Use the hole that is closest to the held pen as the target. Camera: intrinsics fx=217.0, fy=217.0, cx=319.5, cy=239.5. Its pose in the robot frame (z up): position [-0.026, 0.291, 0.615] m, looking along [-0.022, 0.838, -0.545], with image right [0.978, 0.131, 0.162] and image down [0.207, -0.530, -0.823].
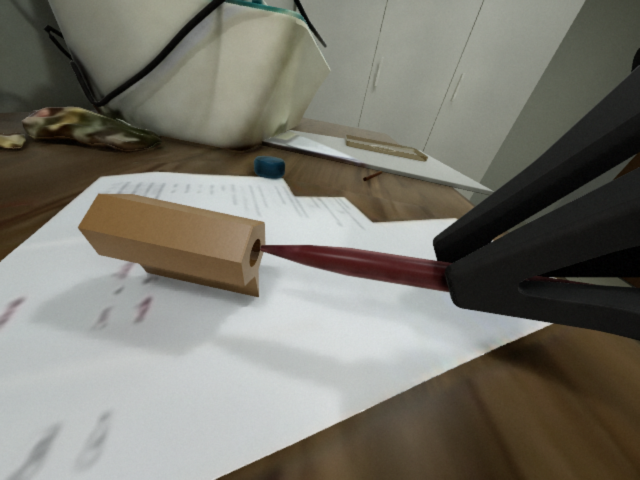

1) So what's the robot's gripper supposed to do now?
Tilt the held pen's tail end 3.1 degrees down in the image and 3.8 degrees farther from the camera, pivoting on its leading end. Shift the held pen 2.0 mm down in the image and 4.6 mm farther from the camera. Then guide it straight in.

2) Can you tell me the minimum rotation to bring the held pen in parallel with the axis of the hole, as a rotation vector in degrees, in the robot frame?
[0, 5, 1]

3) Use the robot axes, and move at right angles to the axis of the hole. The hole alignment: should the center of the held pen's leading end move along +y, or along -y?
+y

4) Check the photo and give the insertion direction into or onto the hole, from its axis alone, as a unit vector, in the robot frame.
[-1.00, 0.00, 0.00]

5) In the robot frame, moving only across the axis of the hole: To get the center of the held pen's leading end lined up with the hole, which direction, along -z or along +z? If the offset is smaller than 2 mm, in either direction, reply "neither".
-z

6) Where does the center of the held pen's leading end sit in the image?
(259, 247)

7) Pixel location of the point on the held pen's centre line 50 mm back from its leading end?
(410, 271)

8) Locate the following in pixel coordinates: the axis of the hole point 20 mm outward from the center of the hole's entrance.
(309, 264)

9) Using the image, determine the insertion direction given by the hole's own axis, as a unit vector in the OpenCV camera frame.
[-0.98, -0.21, 0.02]

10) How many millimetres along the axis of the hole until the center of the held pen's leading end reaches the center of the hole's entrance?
2.5 mm

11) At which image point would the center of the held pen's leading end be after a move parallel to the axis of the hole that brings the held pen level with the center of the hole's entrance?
(252, 246)

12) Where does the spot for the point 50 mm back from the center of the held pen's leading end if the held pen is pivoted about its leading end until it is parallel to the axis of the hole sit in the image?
(405, 279)
